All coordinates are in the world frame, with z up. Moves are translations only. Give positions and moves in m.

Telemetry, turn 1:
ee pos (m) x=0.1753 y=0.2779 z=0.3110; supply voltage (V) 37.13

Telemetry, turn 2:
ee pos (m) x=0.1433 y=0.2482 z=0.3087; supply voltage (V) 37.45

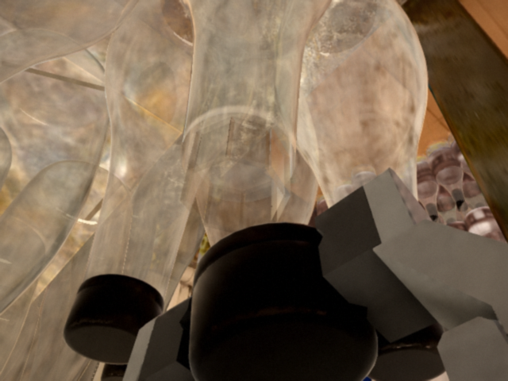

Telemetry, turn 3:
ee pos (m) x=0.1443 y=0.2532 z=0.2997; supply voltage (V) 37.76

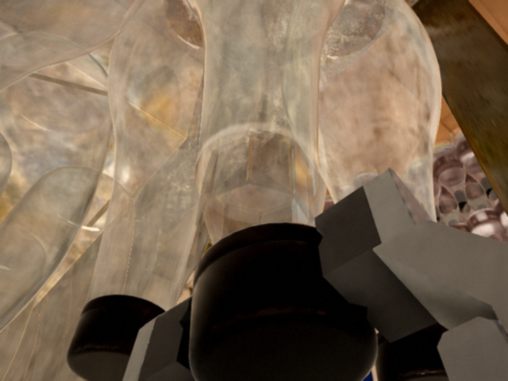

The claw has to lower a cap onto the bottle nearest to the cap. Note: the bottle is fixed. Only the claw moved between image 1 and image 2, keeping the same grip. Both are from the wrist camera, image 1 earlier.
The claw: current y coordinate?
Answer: 0.2532

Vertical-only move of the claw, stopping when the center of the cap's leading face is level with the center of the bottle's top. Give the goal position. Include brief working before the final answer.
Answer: Now at x=0.1443 y=0.2532 z=0.2997
Move by x=0.0000 y=0.0000 z=-0.0120
x: 0.1443 + 0.0000 = 0.1443
y: 0.2532 + 0.0000 = 0.2532
z: 0.2997 - 0.0120 = 0.2877
So: x=0.1443 y=0.2532 z=0.2877

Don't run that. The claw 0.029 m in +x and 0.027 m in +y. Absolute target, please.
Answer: x=0.1733 y=0.2802 z=0.2997

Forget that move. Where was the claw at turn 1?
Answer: x=0.1753 y=0.2779 z=0.3110
